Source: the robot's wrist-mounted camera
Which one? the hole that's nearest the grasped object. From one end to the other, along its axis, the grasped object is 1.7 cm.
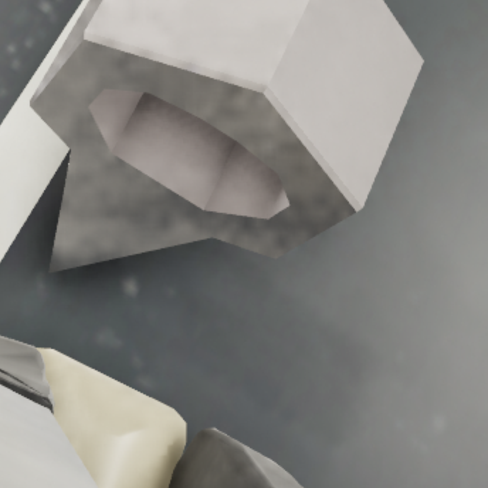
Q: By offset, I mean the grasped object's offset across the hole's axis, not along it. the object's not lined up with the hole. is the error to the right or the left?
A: to the right

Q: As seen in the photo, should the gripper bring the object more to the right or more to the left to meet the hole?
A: It should bring it more to the left.

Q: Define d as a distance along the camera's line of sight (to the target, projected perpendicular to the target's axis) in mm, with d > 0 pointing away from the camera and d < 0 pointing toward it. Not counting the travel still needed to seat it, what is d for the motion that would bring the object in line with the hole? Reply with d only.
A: -0.9

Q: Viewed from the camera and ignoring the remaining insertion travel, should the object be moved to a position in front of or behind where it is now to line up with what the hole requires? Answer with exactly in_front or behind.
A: in_front

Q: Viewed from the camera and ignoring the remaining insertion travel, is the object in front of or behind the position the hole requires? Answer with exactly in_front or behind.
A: behind

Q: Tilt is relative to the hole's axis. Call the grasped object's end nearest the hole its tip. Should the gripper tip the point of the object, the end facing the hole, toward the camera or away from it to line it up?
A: Toward the camera

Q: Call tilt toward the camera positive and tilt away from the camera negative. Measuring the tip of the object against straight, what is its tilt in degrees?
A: -2°

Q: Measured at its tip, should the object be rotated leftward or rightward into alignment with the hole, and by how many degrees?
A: Rightward, 5°

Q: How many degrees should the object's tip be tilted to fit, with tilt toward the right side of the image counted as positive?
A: 5°
